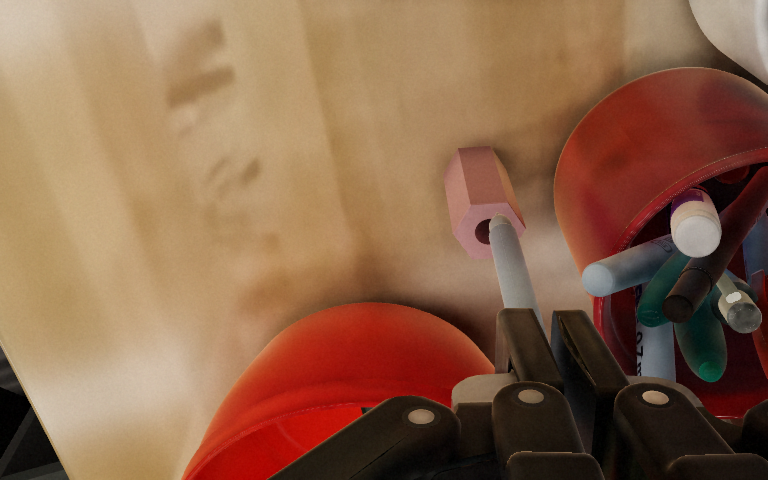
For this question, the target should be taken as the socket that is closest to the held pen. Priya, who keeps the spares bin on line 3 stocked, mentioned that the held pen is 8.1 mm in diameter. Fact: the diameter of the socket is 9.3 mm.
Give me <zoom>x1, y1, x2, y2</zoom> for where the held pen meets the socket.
<zoom>410, 120, 550, 260</zoom>
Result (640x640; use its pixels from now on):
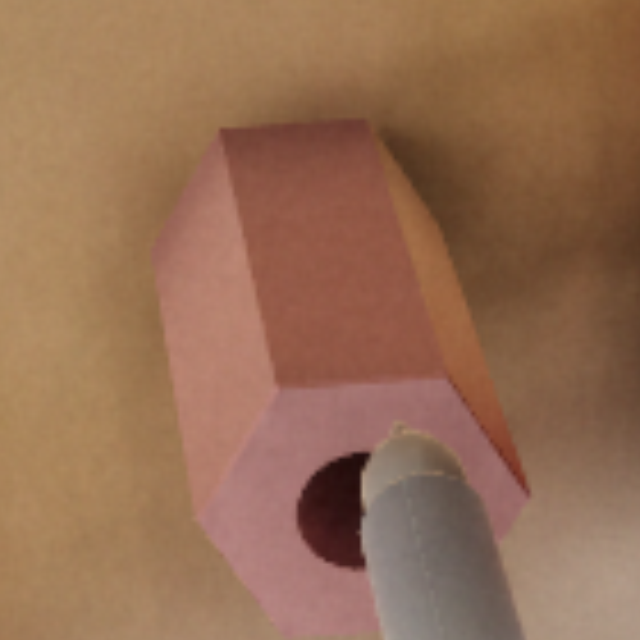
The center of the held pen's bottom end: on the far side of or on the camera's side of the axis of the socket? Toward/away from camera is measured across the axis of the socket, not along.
camera's side
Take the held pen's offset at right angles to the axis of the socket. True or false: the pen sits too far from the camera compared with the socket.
False
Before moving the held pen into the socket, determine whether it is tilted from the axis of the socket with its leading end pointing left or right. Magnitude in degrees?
right, 1°
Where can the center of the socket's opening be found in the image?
(364, 511)
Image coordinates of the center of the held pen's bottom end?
(397, 424)
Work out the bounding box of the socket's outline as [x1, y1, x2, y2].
[296, 451, 432, 569]
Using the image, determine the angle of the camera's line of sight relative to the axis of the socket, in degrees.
30°
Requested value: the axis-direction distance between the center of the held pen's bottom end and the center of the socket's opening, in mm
3.7 mm
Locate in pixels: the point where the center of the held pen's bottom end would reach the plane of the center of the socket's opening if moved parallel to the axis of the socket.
(390, 398)
